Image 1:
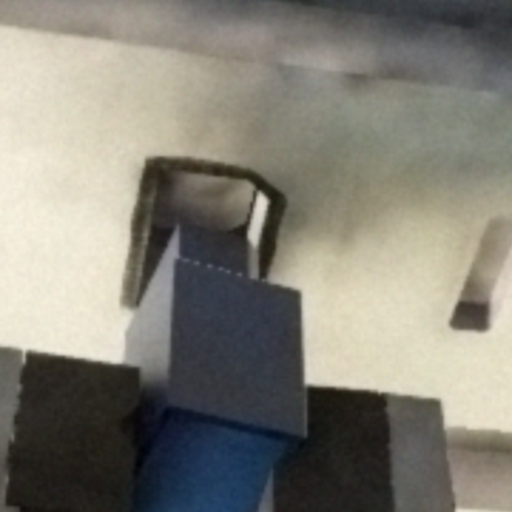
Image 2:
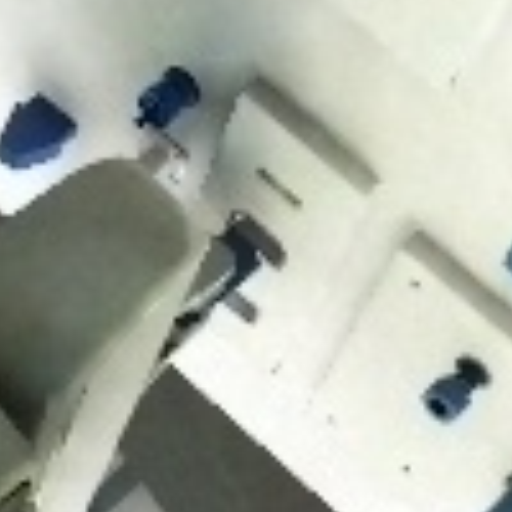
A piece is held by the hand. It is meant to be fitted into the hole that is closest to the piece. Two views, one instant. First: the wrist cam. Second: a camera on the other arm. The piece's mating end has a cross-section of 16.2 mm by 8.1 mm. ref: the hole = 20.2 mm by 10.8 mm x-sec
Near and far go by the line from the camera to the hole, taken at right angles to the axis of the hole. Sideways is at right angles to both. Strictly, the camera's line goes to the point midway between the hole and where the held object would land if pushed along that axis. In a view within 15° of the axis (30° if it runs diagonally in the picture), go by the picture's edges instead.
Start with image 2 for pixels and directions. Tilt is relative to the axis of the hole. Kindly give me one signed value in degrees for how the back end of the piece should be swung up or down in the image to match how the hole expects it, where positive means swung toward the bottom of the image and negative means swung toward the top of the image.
+3°
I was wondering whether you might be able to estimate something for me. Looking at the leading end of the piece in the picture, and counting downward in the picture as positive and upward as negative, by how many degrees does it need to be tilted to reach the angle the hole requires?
-3°
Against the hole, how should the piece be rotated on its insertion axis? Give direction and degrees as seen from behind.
Anticlockwise 12°
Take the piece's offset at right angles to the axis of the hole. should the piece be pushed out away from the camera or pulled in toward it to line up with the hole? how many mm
pulled in toward the camera, 0.8 mm
